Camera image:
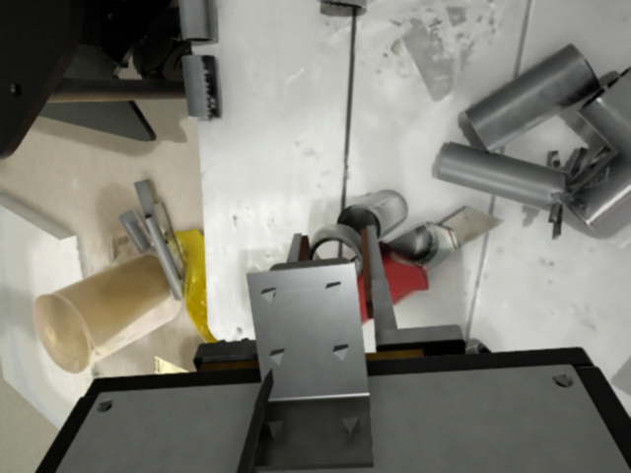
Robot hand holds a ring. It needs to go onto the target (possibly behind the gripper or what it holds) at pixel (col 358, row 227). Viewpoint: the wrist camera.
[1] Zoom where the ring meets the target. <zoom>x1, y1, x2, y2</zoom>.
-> <zoom>310, 180, 410, 280</zoom>
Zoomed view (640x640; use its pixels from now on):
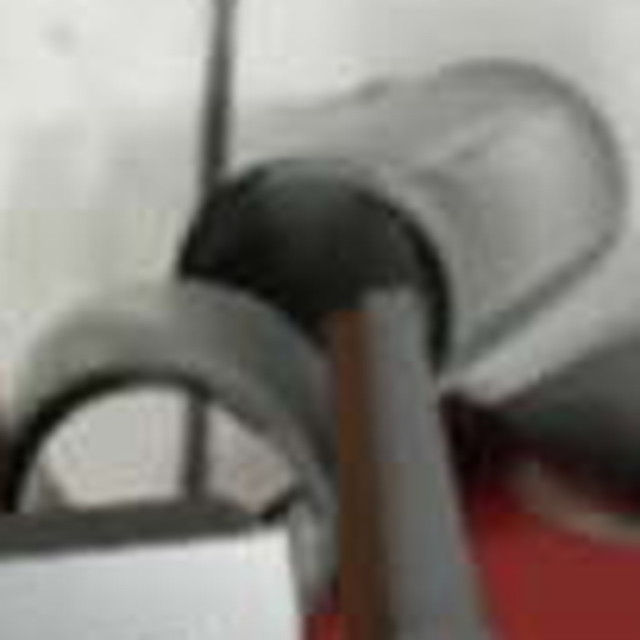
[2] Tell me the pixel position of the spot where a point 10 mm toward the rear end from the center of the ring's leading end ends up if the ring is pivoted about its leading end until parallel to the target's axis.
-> (124, 467)
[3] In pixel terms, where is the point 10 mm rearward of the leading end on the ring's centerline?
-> (170, 478)
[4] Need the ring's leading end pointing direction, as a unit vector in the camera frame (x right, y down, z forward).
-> [0.09, -0.37, 0.93]
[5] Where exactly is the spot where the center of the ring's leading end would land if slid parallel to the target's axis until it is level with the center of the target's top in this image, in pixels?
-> (260, 363)
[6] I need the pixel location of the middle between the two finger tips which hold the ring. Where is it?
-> (167, 412)
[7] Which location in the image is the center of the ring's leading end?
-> (176, 427)
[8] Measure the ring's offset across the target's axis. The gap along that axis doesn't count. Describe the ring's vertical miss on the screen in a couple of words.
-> Too far down
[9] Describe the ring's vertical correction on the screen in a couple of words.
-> Move it up
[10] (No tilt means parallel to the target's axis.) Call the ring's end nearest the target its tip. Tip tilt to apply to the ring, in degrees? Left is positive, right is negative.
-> -21°
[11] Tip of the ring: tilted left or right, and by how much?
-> Left by 21°
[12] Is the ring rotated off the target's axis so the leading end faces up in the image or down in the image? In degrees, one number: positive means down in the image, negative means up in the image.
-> -3
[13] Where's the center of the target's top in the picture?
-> (308, 305)
